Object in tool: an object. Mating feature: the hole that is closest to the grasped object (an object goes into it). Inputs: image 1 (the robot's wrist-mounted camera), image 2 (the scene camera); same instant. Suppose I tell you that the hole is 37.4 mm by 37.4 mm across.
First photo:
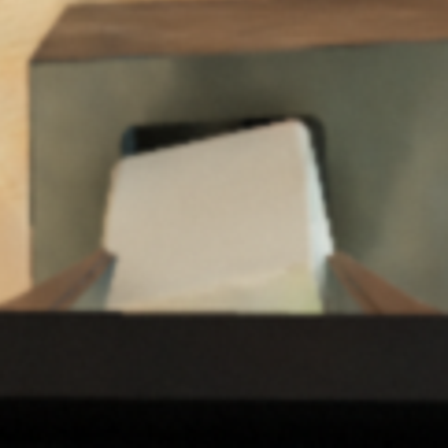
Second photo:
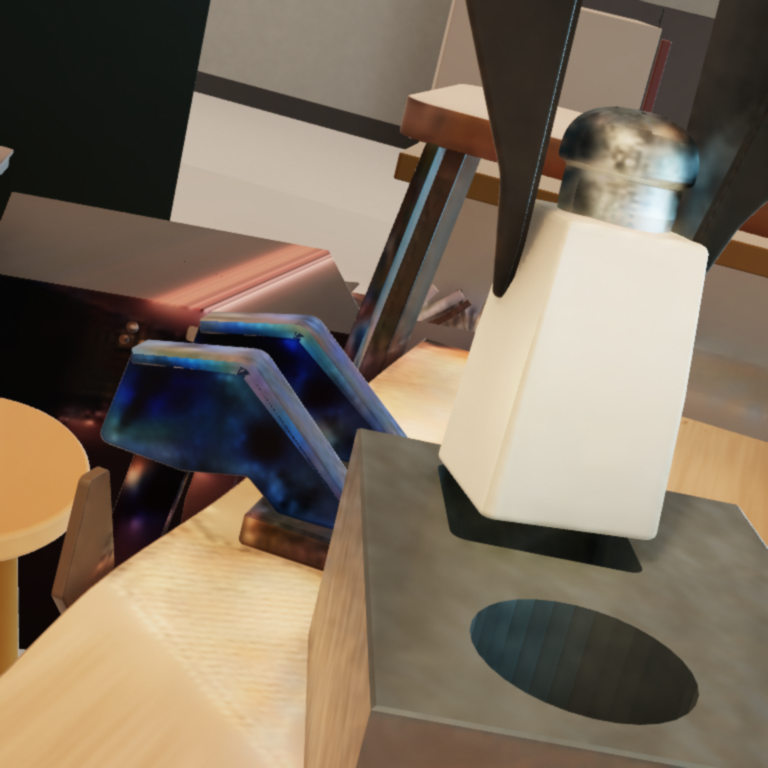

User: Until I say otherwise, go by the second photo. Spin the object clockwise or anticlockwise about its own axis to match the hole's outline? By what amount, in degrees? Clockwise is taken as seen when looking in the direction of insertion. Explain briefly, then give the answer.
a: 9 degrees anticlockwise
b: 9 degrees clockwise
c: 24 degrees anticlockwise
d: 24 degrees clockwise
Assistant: Across its leading end, its midline runs from (456,485) to (624,509)
Matched to the hole, that would run from (453,480) to (629,514)
So it's rolled about 9° anticlockwise
So: b

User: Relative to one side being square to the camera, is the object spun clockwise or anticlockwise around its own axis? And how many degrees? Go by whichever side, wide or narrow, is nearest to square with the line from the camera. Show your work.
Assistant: Across its leading end, its midline runs from (456,485) to (624,509)
Square to the camera, that would run from (454,474) to (631,521)
So it's rolled about 23° anticlockwise
So: anticlockwise, 23 degrees

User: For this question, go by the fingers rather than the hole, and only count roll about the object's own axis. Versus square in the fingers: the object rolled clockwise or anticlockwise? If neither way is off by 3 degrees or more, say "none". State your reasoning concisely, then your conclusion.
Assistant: Across its leading end, its midline runs from (456,485) to (624,509)
Square in the fingers, that would run from (453,479) to (630,515)
So it's rolled about 12° anticlockwise
So: anticlockwise

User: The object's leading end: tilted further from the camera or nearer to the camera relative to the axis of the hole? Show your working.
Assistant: If it were straight, the object would be seen about 70° from end-on
It's seen about 73° from end-on
Its tail end leans 73 - 70 = 3° further from the camera, so its leading end points nearer to the camera
So: nearer

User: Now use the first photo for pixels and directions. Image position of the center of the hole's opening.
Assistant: (226,229)

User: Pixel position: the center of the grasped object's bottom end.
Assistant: (228,244)

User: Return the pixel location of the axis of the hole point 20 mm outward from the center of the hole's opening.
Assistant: (228,282)

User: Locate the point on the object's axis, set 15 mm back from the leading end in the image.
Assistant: (228,278)

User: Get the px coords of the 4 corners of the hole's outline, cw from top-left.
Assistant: (119,125), (324,114), (336,336), (126,349)

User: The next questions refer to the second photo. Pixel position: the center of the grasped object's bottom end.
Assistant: (541,497)

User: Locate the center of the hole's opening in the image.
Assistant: (535,515)

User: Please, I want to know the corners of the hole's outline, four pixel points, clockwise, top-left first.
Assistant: (436,462), (607,496), (645,575), (451,537)

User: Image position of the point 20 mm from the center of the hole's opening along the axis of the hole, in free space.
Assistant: (561,422)

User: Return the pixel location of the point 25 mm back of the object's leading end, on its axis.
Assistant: (573,376)

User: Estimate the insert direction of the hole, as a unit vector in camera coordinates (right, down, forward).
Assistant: [-0.22, 0.93, 0.30]

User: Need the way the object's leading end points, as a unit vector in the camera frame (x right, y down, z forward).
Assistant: [-0.21, 0.95, 0.23]

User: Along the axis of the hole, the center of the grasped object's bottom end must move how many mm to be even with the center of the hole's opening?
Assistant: 4.3 mm

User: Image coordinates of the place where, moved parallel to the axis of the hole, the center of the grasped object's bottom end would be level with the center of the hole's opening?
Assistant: (536,517)

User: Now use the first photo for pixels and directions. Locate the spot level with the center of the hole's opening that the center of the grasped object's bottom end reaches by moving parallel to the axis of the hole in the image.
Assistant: (227,234)

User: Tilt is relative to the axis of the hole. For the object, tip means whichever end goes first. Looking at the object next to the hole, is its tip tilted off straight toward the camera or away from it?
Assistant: Its tip is tilted off away from the camera.

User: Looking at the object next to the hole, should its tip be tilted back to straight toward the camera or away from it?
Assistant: Its tip should be tilted back toward the camera.
